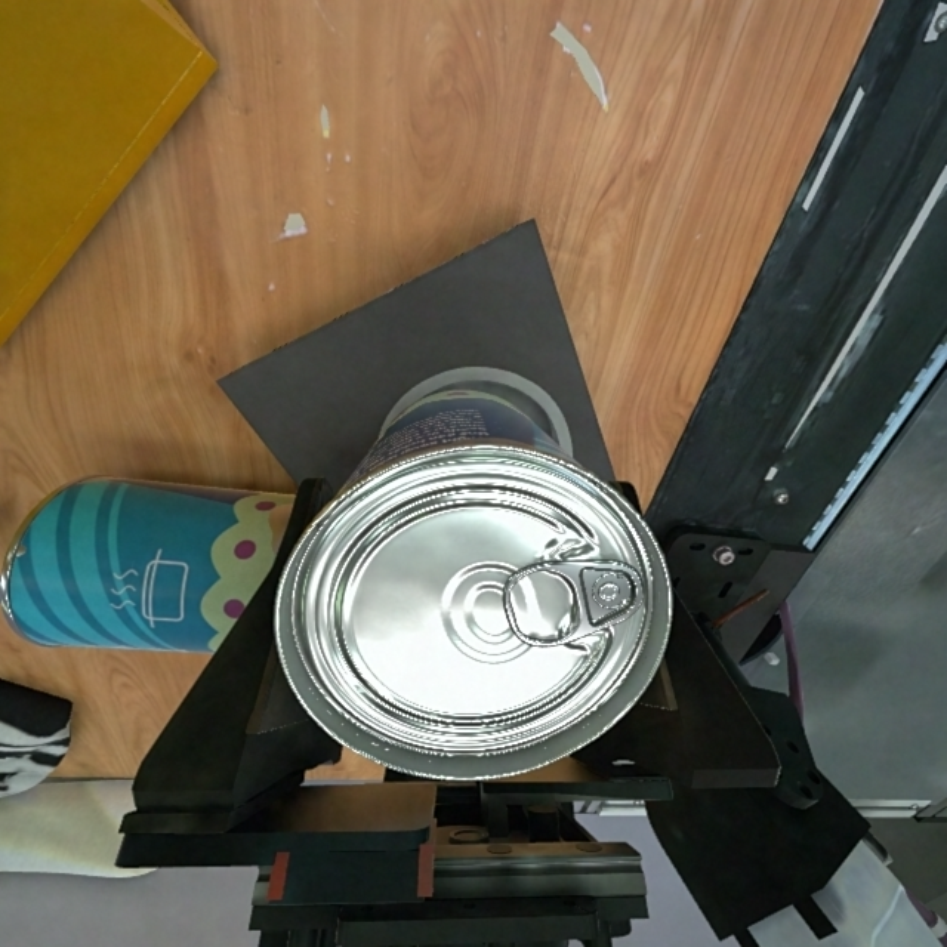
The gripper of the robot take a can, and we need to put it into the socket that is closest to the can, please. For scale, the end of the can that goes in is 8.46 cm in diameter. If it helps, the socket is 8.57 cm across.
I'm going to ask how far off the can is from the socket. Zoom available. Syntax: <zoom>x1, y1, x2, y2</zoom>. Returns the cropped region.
<zoom>150, 300, 660, 810</zoom>
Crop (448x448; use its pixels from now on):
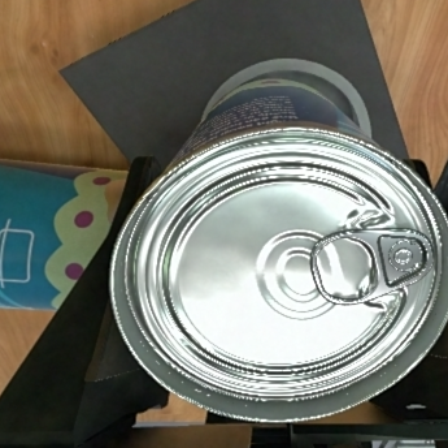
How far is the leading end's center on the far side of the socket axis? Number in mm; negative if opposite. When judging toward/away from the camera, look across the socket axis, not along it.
+1.2
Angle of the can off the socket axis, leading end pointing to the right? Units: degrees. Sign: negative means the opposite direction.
-1.4
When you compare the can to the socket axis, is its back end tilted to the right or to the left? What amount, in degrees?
Right, 1.4 deg
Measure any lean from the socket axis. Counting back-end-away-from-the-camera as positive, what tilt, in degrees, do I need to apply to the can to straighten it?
10.9 degrees
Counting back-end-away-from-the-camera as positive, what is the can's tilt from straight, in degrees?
-10.9 degrees
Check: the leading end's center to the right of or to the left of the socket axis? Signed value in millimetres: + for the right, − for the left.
-7.1
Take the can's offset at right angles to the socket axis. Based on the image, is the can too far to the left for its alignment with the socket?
Yes
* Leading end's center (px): (274,155)
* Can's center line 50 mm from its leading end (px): (278,193)
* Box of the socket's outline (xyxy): [209, 70, 360, 206]
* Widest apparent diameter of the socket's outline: 151 px
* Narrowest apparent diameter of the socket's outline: 135 px
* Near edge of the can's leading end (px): (266,77)
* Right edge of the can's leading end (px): (350,147)
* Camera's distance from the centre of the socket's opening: 20.0 cm
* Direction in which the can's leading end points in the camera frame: [-0.06, -0.30, 0.95]
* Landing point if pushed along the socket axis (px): (274,148)
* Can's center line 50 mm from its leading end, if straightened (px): (278,213)
